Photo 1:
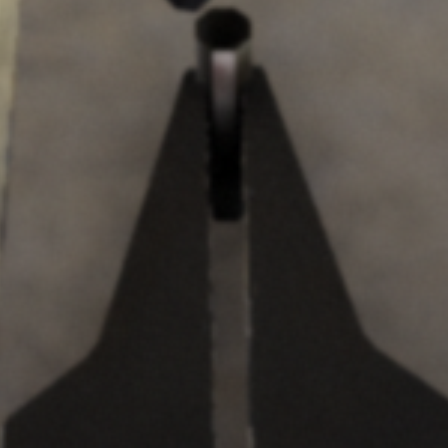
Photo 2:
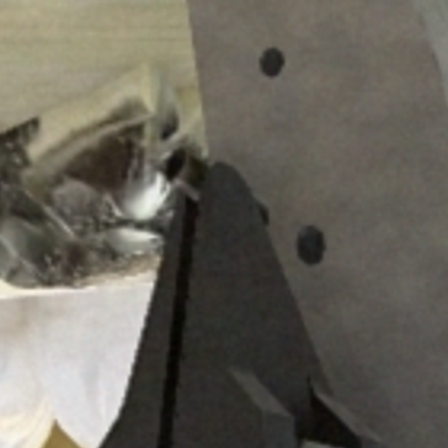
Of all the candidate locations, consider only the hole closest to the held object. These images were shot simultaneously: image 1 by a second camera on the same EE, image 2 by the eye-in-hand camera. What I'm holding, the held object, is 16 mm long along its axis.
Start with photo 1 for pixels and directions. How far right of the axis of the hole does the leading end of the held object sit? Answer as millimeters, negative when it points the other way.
+0.1
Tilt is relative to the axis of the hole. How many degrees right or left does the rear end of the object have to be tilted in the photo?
16.2° right.
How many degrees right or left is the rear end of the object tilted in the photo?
16.2° left.
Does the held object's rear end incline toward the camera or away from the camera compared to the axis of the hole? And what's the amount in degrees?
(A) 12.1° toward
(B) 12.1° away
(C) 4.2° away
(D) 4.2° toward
B
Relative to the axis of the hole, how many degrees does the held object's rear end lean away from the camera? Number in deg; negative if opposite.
+12.1
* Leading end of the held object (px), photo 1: [225, 198]
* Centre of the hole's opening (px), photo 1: [185, 301]
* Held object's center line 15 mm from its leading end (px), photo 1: [223, 44]
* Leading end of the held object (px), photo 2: [258, 219]
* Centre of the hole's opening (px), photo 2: [310, 245]
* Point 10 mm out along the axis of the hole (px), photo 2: [279, 230]
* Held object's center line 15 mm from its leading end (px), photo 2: [182, 169]
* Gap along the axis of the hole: 16.6 mm
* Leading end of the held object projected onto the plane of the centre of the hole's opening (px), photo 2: [311, 245]
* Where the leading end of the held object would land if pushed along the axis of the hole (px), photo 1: [186, 302]
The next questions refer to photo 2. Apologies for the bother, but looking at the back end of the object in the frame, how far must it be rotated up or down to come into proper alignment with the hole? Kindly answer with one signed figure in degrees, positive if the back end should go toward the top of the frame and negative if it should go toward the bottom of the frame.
-5.6°
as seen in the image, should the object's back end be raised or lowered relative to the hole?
it should be lowered.
